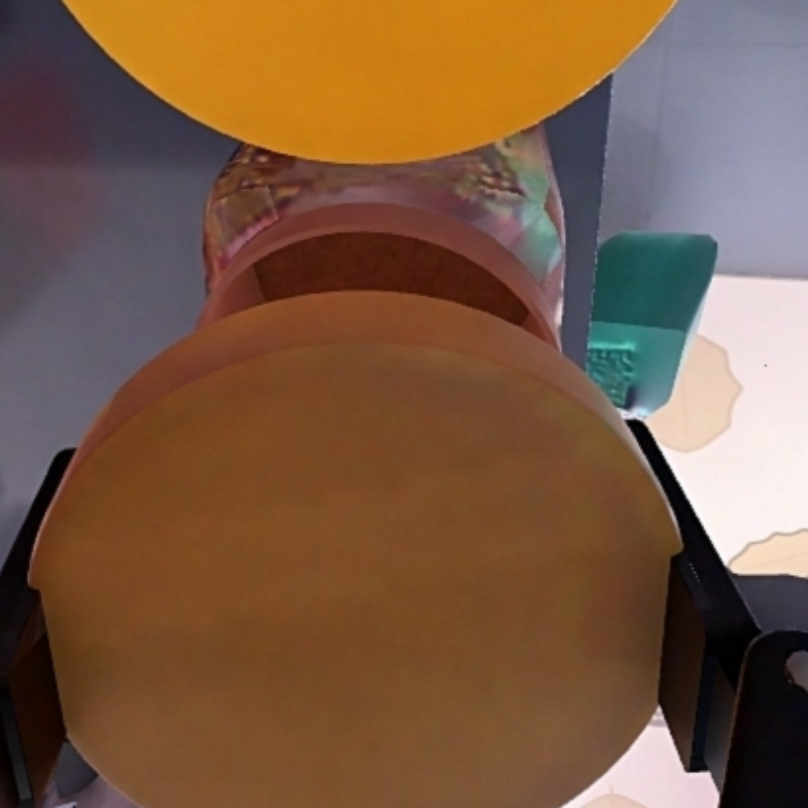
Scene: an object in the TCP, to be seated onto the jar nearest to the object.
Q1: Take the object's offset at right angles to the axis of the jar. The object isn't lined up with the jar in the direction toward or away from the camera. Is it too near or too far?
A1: Too near

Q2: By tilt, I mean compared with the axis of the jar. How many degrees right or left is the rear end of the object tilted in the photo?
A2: 7° right.

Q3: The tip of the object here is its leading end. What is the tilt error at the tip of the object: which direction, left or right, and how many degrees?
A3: Left, 7°

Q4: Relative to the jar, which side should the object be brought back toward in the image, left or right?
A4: Left

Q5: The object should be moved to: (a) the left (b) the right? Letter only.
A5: a

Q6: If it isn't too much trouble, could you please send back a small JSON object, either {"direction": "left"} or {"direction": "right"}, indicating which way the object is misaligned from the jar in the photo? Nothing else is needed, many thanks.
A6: {"direction": "right"}

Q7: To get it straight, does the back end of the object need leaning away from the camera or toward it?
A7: Away from the camera

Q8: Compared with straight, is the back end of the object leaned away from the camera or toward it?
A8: Toward the camera

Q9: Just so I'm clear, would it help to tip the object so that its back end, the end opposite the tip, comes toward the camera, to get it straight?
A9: No
